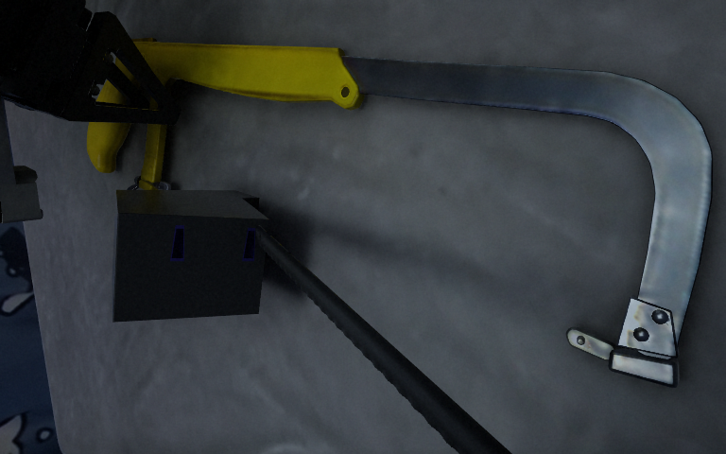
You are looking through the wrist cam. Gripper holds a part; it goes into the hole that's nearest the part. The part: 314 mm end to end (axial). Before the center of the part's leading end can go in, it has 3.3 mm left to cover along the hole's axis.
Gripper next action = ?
Shift the part 3 mm left and 7 mm down in the image. Then slide it straight in.
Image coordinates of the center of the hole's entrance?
[250, 244]
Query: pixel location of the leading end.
[256, 232]
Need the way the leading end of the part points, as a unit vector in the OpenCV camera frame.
[-0.46, -0.25, 0.85]
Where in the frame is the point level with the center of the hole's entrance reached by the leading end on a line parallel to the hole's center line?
[255, 231]
